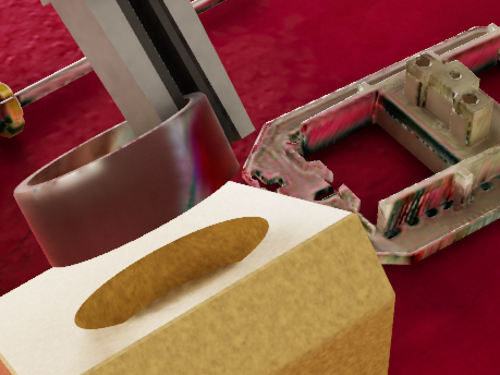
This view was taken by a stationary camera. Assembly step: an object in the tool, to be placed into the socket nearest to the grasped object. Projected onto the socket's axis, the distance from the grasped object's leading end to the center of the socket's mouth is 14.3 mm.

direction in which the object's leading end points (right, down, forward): [0.45, 0.89, 0.09]
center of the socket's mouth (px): [171, 270]
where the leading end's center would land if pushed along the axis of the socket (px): [174, 272]
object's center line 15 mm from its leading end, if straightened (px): [113, 150]
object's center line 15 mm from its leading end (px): [112, 150]
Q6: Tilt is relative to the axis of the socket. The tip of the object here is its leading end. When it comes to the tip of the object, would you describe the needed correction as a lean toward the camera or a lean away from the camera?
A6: Away
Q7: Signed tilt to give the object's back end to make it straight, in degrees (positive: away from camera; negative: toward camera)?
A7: -3°
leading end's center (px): [145, 213]
